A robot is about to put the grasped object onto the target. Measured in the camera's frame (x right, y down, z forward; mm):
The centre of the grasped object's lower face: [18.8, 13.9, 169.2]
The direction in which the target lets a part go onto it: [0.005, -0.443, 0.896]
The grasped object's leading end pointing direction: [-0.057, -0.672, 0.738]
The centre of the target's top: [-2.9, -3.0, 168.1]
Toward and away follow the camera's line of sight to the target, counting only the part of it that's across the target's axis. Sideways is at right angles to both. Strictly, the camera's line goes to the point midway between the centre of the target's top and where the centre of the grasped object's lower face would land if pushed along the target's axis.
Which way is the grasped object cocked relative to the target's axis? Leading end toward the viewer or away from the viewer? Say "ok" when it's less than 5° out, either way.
toward

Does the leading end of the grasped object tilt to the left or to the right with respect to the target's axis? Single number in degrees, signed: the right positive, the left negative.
-2

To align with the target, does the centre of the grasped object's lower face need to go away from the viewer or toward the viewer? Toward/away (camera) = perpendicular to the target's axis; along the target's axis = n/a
toward

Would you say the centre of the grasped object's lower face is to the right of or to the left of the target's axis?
right
